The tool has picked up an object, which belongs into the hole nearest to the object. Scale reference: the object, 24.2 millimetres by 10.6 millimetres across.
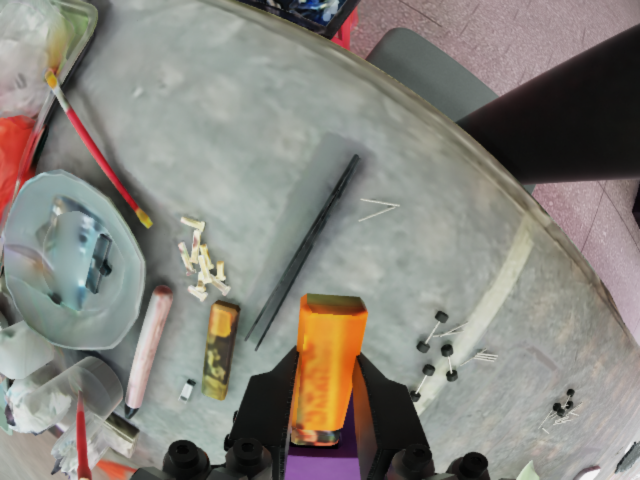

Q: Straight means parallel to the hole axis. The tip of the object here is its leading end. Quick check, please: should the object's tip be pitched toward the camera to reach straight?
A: Yes

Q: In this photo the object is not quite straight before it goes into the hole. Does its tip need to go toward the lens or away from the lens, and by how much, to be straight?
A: Toward the lens, 10°

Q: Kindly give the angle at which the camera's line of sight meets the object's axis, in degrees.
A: 36 degrees

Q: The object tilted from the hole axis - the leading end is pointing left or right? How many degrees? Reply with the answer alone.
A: Left, 1 degree

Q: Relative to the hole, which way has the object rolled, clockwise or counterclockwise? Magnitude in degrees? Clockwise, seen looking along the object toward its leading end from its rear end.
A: Counterclockwise, 2 degrees

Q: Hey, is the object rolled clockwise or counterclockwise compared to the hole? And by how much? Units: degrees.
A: Counterclockwise, 2 degrees

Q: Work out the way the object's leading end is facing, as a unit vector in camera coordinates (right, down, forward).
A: [-0.10, 0.96, 0.27]

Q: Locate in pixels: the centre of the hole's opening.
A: (314, 438)

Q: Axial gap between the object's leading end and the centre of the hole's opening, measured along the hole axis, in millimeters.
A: 2 mm

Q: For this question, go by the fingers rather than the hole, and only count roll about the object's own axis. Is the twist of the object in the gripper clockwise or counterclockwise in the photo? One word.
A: counterclockwise

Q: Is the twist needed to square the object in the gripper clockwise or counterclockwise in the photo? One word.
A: clockwise

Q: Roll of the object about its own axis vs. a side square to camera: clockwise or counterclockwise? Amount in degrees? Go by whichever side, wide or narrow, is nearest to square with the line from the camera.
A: Counterclockwise, 8 degrees

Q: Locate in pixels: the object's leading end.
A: (313, 439)

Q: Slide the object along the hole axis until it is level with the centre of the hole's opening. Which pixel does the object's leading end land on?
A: (313, 441)

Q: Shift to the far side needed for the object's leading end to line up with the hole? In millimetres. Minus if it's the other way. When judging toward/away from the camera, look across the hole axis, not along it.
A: 2

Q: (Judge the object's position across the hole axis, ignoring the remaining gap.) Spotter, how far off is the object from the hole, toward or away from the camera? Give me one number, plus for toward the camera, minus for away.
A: +2 mm

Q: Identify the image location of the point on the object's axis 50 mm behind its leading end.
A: (324, 369)
